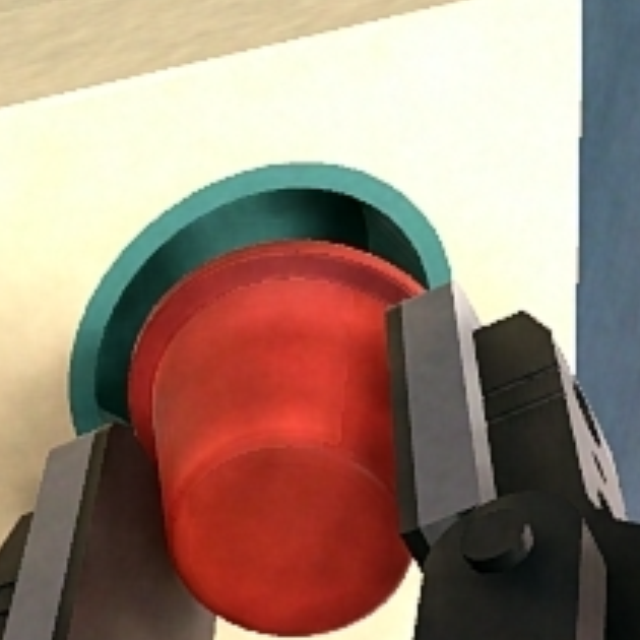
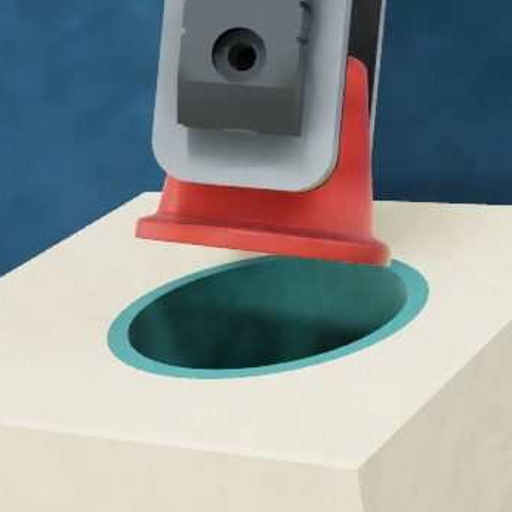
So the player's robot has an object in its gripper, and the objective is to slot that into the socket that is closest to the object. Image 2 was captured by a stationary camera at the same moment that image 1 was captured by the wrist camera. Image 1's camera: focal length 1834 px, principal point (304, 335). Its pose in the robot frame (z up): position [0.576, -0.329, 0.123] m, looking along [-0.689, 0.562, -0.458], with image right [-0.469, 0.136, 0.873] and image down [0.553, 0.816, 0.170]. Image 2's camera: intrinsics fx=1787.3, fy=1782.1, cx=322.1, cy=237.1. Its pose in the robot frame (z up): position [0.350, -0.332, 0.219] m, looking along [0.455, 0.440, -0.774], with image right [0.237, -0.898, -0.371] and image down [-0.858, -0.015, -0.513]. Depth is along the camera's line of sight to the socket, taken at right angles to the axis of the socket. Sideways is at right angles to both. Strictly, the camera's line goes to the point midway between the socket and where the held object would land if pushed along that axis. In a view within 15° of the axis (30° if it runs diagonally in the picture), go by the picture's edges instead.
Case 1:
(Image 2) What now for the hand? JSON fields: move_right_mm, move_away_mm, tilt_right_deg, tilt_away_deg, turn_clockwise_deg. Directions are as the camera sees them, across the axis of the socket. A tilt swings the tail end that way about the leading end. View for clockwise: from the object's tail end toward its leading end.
{"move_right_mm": -0.6, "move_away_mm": 0.2, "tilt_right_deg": -16, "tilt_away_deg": -19, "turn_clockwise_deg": 0}
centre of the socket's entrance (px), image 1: (268, 353)
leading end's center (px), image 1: (298, 388)
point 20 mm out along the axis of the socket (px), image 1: (349, 455)
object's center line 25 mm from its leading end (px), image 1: (291, 537)
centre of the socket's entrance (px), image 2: (267, 309)
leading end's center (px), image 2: (262, 252)
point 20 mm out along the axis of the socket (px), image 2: (243, 167)
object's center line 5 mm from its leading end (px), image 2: (266, 214)
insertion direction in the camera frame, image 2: [0.15, 0.93, 0.33]
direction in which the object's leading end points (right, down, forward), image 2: [-0.11, 0.99, -0.01]
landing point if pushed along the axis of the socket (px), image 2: (272, 309)
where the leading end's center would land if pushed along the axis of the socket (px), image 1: (266, 349)
